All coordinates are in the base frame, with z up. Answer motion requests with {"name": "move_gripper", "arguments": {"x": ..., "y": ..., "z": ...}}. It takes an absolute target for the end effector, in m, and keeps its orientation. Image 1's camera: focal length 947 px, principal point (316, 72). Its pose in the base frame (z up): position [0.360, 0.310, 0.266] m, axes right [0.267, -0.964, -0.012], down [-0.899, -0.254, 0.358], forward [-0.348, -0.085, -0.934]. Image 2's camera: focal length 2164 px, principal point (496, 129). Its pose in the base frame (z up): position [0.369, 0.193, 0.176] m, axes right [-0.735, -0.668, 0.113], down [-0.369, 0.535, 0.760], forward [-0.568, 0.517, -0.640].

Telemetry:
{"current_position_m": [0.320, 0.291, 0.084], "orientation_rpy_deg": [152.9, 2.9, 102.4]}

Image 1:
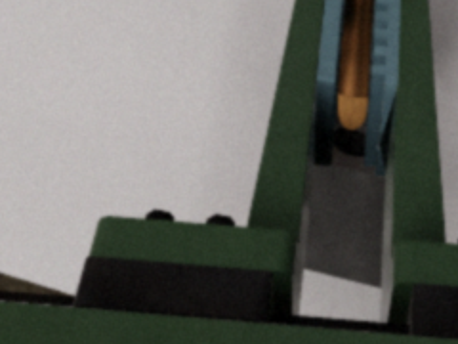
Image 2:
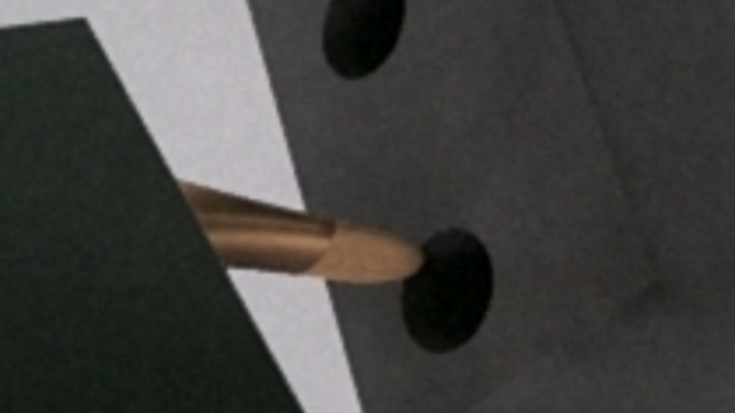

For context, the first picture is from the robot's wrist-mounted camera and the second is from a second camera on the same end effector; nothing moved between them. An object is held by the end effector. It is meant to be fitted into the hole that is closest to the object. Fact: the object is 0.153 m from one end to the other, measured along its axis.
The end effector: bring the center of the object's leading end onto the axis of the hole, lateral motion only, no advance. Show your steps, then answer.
Now at [0.320, 0.291, 0.084]
Move by [-0.001, -0.001, 0.002]
x: 0.320 - 0.001 = 0.319
y: 0.291 - 0.001 = 0.290
z: 0.084 + 0.002 = 0.086
Answer: {"name": "move_gripper", "arguments": {"x": 0.319, "y": 0.290, "z": 0.086}}

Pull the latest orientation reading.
[152.9, 2.9, 102.4]
